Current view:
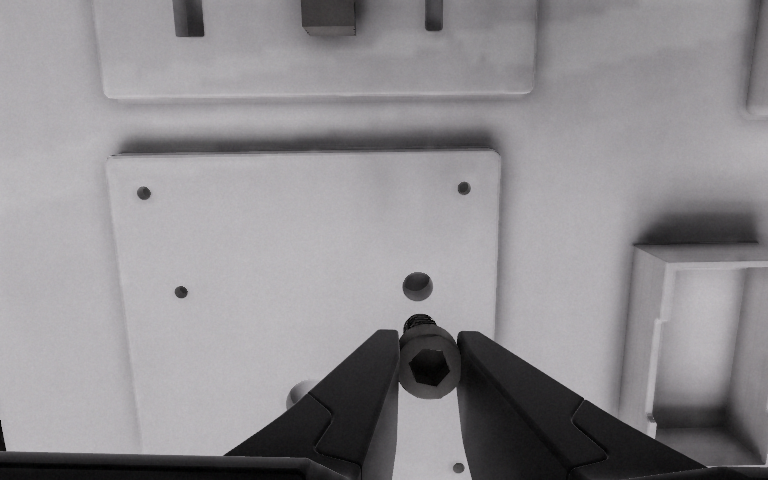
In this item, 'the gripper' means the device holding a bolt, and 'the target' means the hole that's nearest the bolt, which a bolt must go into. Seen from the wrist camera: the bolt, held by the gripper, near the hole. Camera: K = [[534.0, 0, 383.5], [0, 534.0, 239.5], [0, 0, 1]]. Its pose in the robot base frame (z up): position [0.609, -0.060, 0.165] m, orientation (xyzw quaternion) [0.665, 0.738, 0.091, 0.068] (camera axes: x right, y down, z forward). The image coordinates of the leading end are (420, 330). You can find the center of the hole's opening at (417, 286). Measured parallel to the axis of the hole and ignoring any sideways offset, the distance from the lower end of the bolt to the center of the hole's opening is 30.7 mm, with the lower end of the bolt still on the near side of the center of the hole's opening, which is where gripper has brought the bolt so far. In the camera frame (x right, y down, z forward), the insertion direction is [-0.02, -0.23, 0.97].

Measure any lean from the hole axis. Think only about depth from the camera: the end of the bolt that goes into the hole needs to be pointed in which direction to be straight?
Toward the camera
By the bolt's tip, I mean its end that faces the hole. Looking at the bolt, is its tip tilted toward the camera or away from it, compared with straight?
away
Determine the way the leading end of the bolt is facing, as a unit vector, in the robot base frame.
[0.14, 0.04, -0.99]
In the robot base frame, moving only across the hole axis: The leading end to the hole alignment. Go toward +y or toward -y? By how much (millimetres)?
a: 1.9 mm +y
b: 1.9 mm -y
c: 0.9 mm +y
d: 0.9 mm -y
a
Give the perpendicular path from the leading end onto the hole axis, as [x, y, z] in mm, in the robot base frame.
[-1.1, 1.9, 0.0]
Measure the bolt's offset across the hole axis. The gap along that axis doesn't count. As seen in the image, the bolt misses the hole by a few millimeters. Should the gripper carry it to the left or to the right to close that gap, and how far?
To the right, 2.1 mm
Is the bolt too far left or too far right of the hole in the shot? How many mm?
Left, 2.1 mm
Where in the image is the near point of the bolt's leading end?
(416, 313)
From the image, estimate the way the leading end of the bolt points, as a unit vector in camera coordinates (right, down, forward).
[0.00, -0.08, 1.00]
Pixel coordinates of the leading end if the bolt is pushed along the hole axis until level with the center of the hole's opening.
(411, 289)
